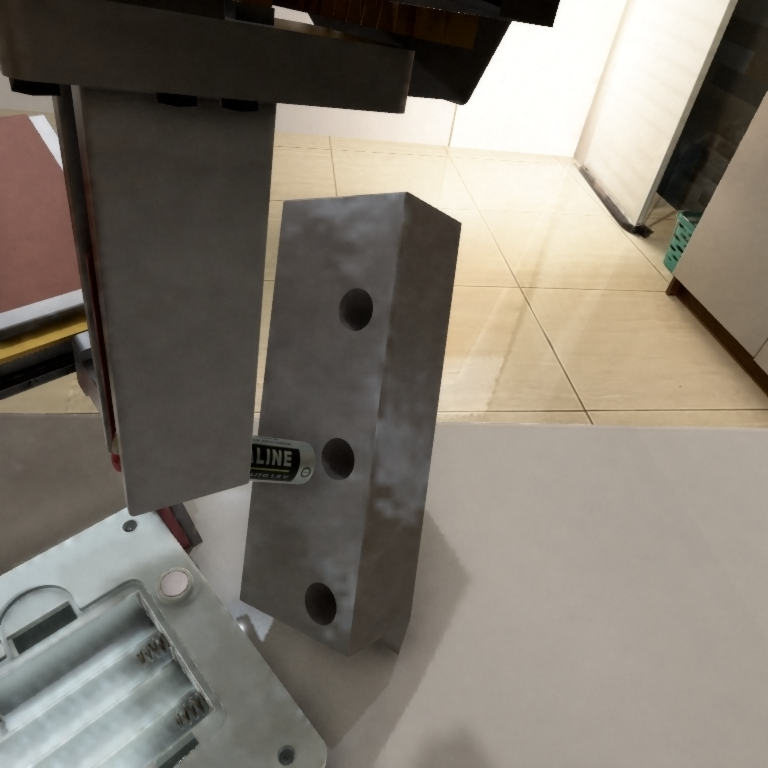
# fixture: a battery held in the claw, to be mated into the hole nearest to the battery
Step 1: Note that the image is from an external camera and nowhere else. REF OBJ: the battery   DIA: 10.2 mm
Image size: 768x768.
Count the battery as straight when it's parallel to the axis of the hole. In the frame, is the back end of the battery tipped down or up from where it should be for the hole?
up
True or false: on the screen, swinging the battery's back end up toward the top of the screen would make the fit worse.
True
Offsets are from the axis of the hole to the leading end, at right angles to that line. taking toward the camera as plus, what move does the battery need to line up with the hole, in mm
+0.6 mm
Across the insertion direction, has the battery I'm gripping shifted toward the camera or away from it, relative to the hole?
It has shifted away from the camera.
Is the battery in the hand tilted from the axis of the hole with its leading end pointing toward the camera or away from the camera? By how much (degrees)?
8 degrees toward
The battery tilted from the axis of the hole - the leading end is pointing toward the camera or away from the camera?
Toward
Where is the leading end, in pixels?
[303, 463]
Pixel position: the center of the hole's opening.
[337, 459]
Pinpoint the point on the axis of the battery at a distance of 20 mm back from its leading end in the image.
[230, 455]
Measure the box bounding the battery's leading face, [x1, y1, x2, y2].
[290, 442, 316, 484]
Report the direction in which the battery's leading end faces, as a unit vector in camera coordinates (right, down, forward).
[0.69, 0.18, 0.70]
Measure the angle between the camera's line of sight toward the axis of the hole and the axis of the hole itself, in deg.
40
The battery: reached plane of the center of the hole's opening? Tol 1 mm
No
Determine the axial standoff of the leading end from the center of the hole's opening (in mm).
12.3
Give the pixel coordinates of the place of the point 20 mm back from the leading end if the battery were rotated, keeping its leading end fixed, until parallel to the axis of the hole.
[238, 472]
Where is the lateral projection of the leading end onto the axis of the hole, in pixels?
[305, 463]
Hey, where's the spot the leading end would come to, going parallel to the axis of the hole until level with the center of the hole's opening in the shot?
[335, 458]
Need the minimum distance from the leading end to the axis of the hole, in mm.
0.7
